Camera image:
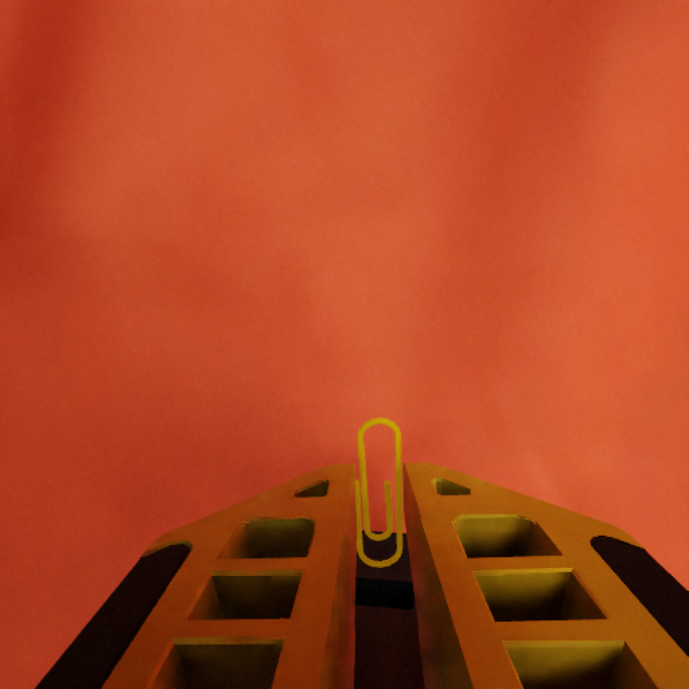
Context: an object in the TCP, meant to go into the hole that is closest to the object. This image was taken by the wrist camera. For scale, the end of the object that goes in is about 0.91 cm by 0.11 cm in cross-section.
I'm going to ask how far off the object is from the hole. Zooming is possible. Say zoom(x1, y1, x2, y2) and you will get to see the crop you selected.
zoom(260, 420, 510, 670)
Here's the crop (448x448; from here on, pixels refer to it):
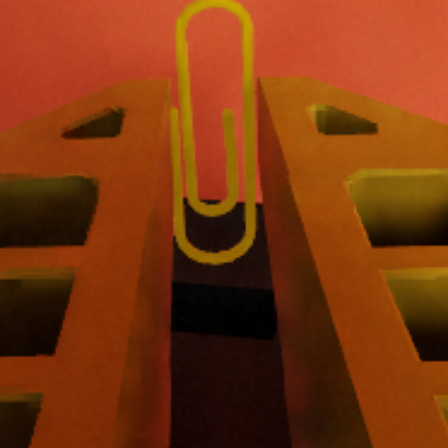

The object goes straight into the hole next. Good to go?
Not yet. Swing the object's back end 8° closer to the camera, pivoting on its leading end. Turn it 9° clockwise, as seen from its back end. Shift the object 2 mm farther from the camera. Then push it straight in.

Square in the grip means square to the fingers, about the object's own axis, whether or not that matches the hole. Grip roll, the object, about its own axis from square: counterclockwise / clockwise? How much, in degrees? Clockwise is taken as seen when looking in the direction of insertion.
2° counterclockwise

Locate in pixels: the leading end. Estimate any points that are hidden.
(216, 262)

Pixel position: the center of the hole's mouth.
(219, 310)

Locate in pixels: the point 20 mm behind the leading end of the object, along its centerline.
(209, 120)

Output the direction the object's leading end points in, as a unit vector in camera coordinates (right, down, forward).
[0.07, 0.91, 0.41]

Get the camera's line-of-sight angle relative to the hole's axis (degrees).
32

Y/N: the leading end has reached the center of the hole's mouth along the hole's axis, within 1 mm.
No

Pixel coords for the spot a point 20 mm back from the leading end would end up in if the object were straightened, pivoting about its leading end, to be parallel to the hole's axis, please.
(210, 140)
